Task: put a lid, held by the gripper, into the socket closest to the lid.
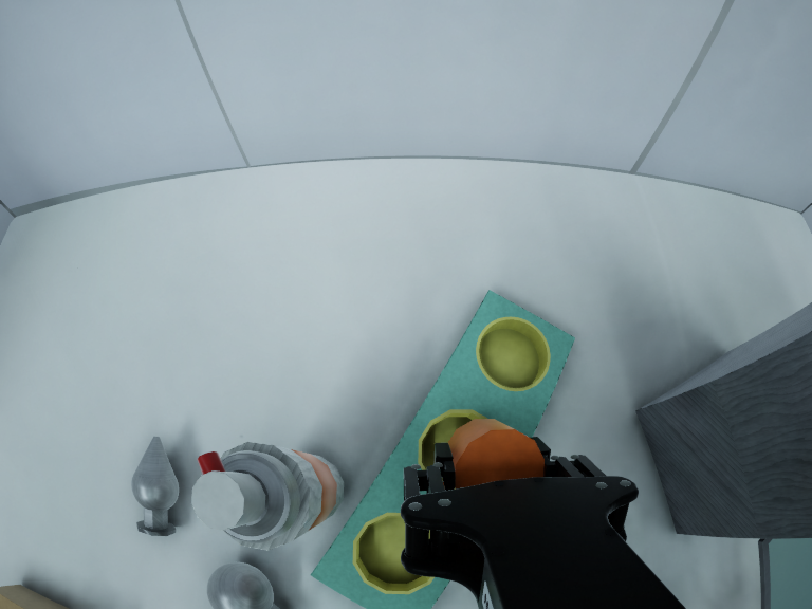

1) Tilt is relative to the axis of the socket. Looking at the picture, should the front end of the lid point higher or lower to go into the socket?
lower

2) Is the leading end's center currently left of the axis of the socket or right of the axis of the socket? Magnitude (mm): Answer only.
right, 10.4 mm

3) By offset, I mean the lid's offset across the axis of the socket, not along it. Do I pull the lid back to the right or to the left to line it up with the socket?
left

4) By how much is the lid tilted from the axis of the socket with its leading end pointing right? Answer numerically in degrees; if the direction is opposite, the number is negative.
0.7

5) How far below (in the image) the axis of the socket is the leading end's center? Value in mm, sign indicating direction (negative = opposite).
3.1

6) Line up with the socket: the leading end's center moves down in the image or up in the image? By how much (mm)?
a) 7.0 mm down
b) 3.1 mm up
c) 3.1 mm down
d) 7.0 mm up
b
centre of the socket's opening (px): (461, 451)
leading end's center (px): (482, 455)
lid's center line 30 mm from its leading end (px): (495, 469)

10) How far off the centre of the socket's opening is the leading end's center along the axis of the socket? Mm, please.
Hard to tell from nearly end-on: probably 2 to 25 mm. A side view would settle it.
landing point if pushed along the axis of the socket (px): (479, 456)
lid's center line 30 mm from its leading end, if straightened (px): (496, 452)
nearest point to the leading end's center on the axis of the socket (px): (464, 450)
